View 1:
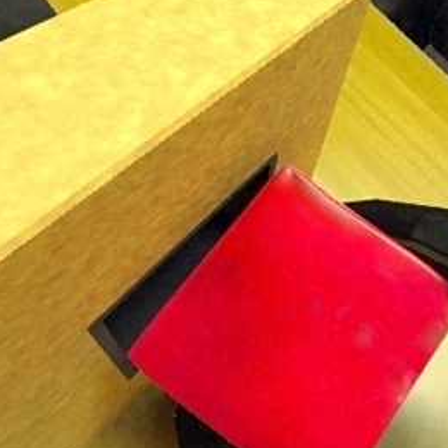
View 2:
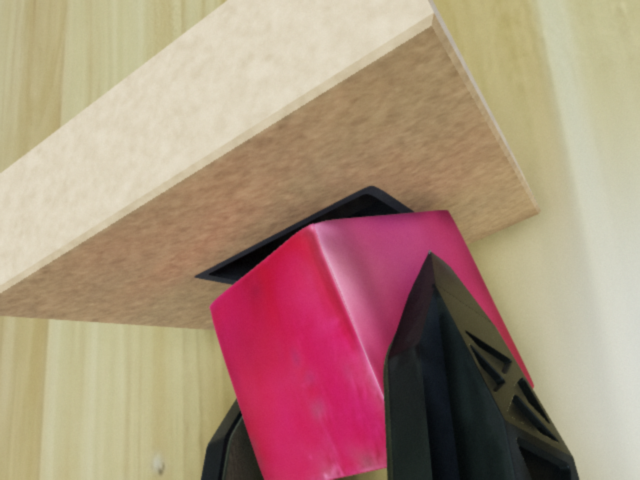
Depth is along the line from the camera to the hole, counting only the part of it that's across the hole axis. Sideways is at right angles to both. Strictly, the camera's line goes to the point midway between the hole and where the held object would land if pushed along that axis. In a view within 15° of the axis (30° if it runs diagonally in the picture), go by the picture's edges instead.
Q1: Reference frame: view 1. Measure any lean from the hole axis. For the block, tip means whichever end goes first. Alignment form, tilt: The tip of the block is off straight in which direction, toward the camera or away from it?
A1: The tip is off straight by 7° toward the camera.
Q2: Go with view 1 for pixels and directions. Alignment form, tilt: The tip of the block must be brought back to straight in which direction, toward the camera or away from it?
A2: The tip must be brought back 7° away from the camera.
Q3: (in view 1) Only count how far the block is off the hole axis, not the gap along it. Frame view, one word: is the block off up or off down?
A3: up
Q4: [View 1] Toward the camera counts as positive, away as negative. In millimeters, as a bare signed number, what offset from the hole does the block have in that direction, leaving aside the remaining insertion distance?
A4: 8
